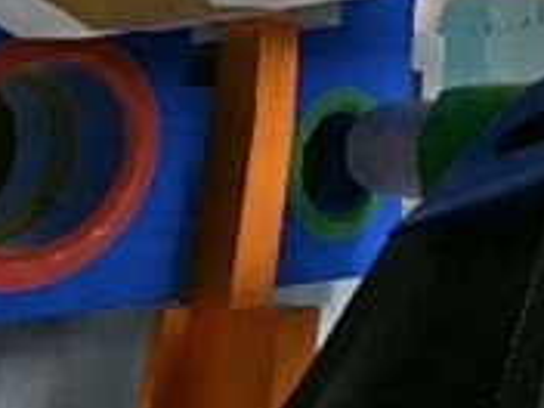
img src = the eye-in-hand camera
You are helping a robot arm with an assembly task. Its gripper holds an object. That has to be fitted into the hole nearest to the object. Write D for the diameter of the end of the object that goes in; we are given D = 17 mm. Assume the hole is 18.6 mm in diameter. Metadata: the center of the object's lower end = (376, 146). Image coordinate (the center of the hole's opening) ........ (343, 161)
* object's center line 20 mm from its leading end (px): (449, 149)
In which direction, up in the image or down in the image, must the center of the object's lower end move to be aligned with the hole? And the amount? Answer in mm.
down, 2.5 mm
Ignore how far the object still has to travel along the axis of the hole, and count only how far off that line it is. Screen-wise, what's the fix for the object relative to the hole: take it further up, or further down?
Take it further down on the screen.
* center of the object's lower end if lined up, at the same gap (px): (364, 160)
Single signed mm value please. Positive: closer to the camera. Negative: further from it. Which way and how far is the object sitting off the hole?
-2.9
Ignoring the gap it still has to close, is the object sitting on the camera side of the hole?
No
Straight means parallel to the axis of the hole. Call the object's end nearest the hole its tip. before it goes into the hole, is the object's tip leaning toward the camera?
no
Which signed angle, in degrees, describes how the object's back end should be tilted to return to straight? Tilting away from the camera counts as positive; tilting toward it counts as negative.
+8°
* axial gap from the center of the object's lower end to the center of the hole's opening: 5.5 mm
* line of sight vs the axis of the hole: 45 degrees
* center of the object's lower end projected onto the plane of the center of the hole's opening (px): (354, 147)
